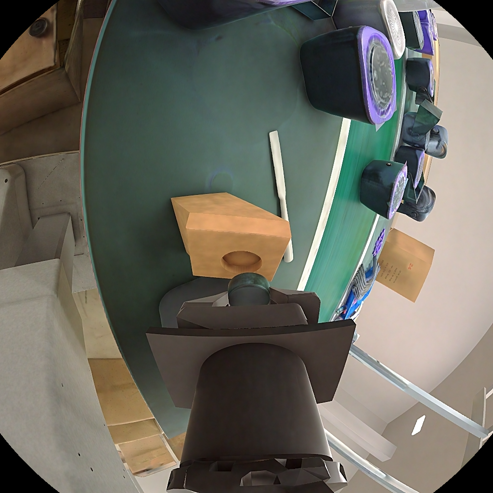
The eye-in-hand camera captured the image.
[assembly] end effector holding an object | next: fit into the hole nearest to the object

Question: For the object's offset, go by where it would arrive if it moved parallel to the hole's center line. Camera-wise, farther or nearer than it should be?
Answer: Farther
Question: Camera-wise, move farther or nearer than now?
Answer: Nearer
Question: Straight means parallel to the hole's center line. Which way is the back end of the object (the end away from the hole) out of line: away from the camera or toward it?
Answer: Toward it
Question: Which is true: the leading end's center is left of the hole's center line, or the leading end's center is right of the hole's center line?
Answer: Right
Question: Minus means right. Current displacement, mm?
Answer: -7.4 mm
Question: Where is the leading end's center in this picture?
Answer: (248, 287)
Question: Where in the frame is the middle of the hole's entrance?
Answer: (241, 263)
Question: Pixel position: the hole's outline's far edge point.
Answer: (241, 273)
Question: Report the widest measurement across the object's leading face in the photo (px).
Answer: 41
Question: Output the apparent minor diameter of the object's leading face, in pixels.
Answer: 28
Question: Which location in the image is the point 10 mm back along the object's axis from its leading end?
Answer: (249, 295)
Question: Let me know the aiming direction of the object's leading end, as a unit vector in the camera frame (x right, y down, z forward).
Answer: [-0.01, -0.58, 0.81]
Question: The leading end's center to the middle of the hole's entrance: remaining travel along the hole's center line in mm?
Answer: 23.0 mm
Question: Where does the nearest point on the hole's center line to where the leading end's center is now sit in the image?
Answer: (240, 284)
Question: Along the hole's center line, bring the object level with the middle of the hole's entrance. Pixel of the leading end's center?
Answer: (248, 266)
